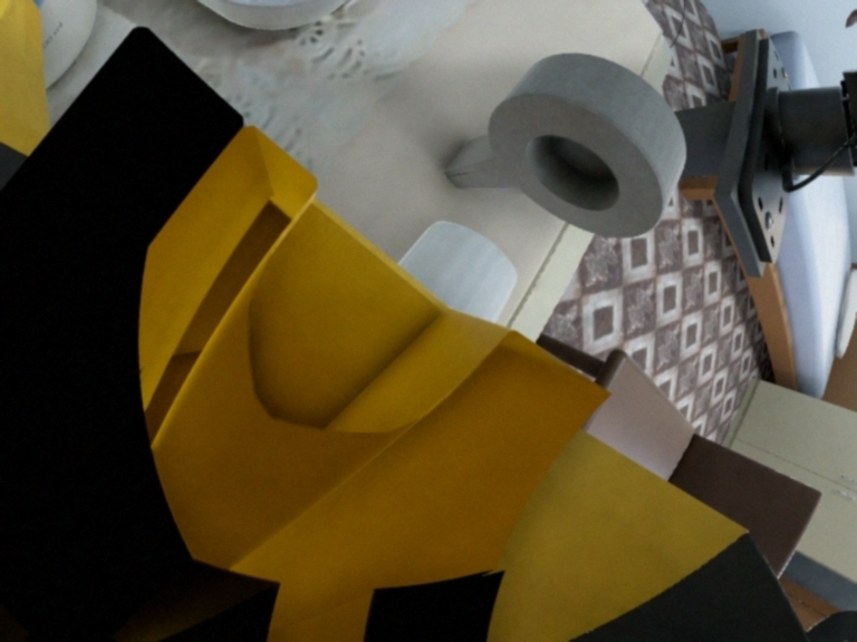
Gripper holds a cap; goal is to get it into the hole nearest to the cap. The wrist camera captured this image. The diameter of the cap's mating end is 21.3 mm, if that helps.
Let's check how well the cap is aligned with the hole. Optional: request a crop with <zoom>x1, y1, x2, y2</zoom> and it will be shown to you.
<zoom>380, 30, 680, 330</zoom>
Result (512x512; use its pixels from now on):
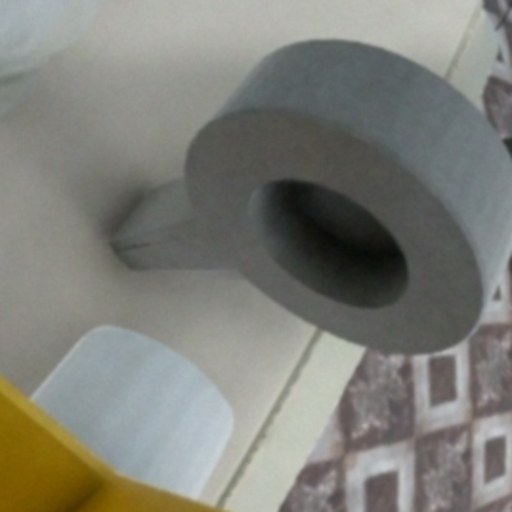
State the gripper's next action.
Tilt the cap's back end 5 degrees away from the viewer, pivoting on its leading end. Shift the cap 8 mm to the right and 3 mm toward the viewer. Then push it straight in.
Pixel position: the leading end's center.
(161, 379)
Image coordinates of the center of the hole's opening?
(326, 247)
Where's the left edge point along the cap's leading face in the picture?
(87, 333)
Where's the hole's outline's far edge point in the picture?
(299, 282)
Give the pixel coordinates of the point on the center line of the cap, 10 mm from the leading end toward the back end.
(114, 449)
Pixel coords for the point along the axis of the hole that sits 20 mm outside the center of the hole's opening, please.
(246, 372)
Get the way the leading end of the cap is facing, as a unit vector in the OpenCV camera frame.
[0.55, -0.82, 0.16]
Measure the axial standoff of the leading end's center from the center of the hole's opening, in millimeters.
25 mm
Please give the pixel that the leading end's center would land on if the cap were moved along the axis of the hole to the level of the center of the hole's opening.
(267, 225)
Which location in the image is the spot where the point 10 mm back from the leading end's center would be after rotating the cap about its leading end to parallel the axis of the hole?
(112, 450)
